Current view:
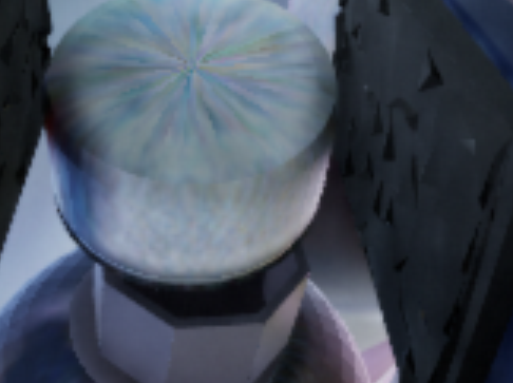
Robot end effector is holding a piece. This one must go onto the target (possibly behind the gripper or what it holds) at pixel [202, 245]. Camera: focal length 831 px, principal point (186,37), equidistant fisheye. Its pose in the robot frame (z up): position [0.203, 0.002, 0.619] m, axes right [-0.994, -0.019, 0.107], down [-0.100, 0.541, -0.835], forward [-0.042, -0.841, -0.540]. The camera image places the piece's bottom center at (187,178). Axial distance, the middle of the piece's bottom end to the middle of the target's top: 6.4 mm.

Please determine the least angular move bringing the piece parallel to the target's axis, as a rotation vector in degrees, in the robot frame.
[8, -5, 0]
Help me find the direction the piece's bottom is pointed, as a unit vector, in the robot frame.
[-0.08, -0.14, -0.99]
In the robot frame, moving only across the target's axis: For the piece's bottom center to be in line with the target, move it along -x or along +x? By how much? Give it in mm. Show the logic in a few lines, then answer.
Move right ≈ 3.1 mm, along [-0.99, 0.10, 0.00]
Move farther from the camera ≈ -4.5 mm, along [-0.10, -0.99, 0.00]
x: 3.1 × -0.99 + -4.5 × -0.1 = -2.6 mm
Answer: 2.6 mm -x
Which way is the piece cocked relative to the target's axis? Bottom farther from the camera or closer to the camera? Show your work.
Bottom at (187,178)
10 mm back along its center line: (188,120)
If it were straight, that would be at (196,113)
The difference has a component of 8.1 px closer to the camera
At about 5.51 px/mm, that's 8.1 / 5.51 = 1.5 mm
Its tail end leans asin(1.5 / 10) = 9° that way, so its bottom points farther from the camera
Answer: farther
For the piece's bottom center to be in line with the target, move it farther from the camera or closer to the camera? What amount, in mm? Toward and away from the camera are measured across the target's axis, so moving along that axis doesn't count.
4.5 mm closer
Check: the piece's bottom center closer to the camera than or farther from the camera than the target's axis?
farther
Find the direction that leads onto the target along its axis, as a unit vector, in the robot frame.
[0.00, 0.00, -1.00]
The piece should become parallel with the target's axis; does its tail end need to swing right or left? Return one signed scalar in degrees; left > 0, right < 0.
-4
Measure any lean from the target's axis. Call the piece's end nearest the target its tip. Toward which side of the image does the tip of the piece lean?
Right
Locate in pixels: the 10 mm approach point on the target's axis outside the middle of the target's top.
(213,185)
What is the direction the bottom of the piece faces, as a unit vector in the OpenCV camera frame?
[-0.02, 0.76, 0.65]
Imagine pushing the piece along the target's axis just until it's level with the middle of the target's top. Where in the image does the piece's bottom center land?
(181,215)
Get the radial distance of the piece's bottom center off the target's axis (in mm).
5.4
